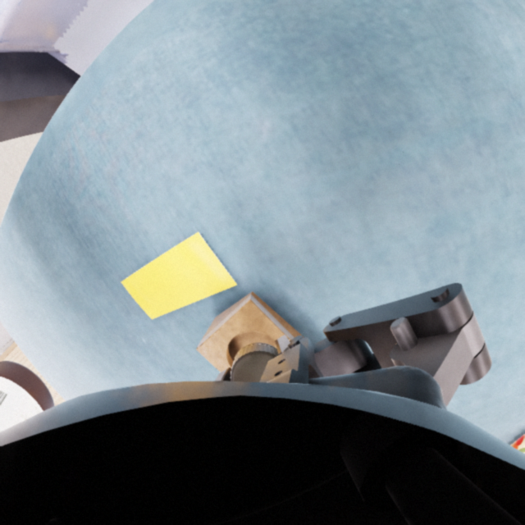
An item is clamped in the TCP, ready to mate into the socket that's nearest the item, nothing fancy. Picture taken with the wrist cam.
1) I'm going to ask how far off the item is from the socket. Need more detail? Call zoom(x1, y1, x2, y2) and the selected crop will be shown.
zoom(200, 270, 330, 400)
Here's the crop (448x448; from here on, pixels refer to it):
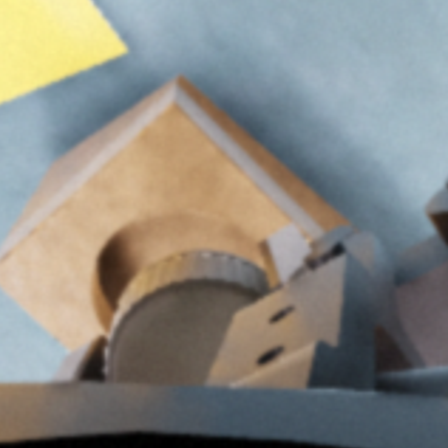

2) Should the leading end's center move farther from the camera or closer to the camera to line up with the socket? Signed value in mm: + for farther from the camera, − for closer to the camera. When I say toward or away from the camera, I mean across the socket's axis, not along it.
+4

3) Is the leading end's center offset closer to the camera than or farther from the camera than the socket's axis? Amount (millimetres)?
closer, 4 mm

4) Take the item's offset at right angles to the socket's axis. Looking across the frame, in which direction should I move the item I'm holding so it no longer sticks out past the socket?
To the left.

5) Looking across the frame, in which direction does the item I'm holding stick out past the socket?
To the right.

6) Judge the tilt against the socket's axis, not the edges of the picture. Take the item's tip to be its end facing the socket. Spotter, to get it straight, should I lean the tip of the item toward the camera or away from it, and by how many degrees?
Toward the camera, 8.8°

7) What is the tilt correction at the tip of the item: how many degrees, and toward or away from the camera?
8.8° toward the camera

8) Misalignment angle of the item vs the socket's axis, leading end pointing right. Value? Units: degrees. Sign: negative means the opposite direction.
+0.1
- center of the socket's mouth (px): [184, 295]
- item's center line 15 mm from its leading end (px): [208, 367]
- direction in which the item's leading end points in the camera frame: [-0.02, 0.09, 1.00]
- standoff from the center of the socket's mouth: 27 mm
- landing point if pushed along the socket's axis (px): [205, 275]
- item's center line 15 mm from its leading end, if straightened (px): [208, 381]
